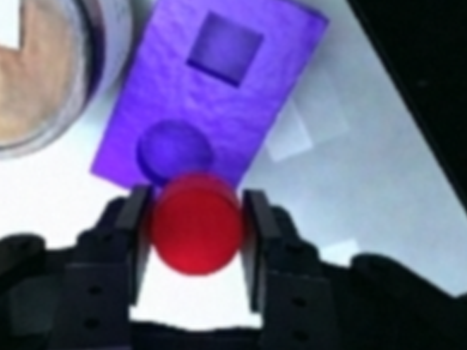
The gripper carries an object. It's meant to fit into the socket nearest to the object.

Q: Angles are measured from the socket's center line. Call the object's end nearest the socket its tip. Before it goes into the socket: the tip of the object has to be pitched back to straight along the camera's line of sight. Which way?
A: Toward the lens
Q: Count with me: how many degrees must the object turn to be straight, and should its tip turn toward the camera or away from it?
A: 11 degrees, toward the camera.
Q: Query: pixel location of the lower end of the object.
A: (197, 215)
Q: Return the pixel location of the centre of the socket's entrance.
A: (173, 156)
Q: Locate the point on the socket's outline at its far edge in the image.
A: (164, 189)
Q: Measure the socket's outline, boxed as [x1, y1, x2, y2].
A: [135, 119, 212, 191]
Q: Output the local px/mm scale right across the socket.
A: 2.4
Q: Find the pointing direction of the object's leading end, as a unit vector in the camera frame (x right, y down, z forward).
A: [0.03, -0.18, 0.98]
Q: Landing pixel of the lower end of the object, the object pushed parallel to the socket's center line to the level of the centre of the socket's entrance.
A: (207, 164)
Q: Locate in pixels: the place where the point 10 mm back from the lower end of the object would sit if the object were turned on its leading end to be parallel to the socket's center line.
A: (193, 232)
